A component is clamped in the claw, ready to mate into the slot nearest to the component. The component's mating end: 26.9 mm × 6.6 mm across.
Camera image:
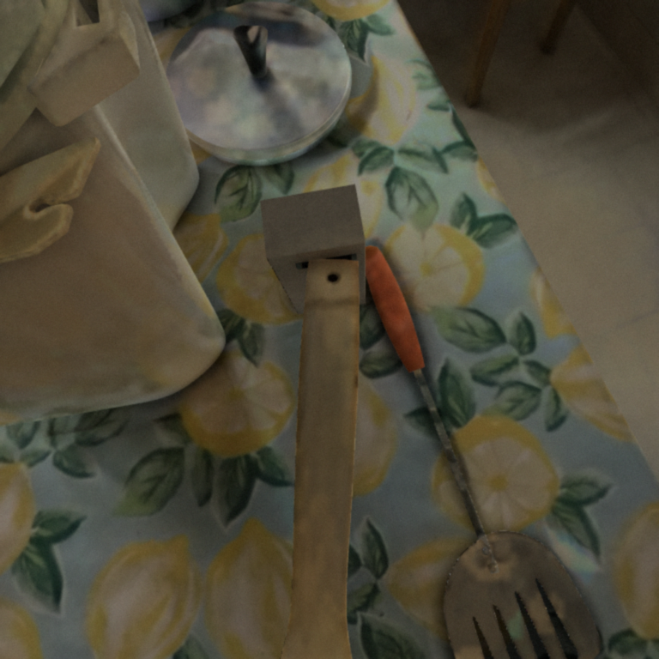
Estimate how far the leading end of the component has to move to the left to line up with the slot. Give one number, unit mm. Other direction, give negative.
3.5
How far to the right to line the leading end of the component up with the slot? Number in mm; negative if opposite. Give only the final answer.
-3.5
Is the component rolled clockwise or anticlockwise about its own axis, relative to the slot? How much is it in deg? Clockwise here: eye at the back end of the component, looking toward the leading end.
5° clockwise
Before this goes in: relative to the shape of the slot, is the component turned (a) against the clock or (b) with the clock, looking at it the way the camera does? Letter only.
b
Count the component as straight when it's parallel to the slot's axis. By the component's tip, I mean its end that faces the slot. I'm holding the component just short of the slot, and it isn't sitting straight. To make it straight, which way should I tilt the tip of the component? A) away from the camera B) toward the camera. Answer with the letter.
B
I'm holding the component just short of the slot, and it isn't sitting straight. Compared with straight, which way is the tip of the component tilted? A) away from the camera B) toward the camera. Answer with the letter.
A
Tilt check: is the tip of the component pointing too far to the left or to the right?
right
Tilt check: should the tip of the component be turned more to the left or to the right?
left
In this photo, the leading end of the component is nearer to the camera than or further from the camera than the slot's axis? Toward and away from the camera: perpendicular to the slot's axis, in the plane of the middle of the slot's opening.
nearer
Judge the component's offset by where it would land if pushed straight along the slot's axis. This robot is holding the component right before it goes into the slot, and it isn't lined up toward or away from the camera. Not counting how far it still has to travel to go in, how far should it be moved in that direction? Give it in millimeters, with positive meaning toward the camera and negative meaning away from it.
-5.0 mm
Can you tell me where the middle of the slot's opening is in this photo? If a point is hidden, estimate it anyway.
(326, 261)
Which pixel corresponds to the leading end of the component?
(332, 261)
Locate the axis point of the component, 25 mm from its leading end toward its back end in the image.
(331, 301)
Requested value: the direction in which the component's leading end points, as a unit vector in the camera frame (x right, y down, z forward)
[0.03, -0.86, 0.51]
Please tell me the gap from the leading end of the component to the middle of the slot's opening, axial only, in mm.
2.8
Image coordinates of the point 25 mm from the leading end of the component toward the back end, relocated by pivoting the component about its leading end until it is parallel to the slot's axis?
(339, 306)
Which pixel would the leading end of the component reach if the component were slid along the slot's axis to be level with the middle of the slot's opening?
(332, 257)
